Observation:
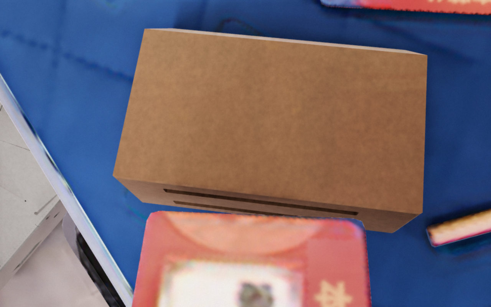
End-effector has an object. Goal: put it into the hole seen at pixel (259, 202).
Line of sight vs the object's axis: 64°

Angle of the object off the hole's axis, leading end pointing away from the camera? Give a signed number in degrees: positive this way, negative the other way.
+16

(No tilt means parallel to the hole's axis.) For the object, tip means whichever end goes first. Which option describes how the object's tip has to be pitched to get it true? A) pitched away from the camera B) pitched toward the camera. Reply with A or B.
B

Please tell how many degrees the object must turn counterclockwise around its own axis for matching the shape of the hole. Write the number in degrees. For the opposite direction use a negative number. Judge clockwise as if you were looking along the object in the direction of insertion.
0

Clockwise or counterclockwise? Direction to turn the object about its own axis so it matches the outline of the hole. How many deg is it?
0°
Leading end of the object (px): [255, 215]
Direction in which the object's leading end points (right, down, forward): [0.05, -0.83, 0.55]

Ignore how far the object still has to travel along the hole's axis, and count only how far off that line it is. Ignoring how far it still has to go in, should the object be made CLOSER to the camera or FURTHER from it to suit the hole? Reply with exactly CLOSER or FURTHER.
FURTHER
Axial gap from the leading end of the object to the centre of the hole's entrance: 8.1 mm

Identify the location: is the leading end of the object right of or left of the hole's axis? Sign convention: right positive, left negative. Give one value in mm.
-0.6

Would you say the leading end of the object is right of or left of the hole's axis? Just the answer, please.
Left
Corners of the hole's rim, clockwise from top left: [162, 188], [359, 212], [356, 215], [165, 192]
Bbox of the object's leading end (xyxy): [151, 209, 361, 221]
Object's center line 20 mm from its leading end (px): [252, 291]
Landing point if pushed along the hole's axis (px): [259, 185]
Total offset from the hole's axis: 20.3 mm
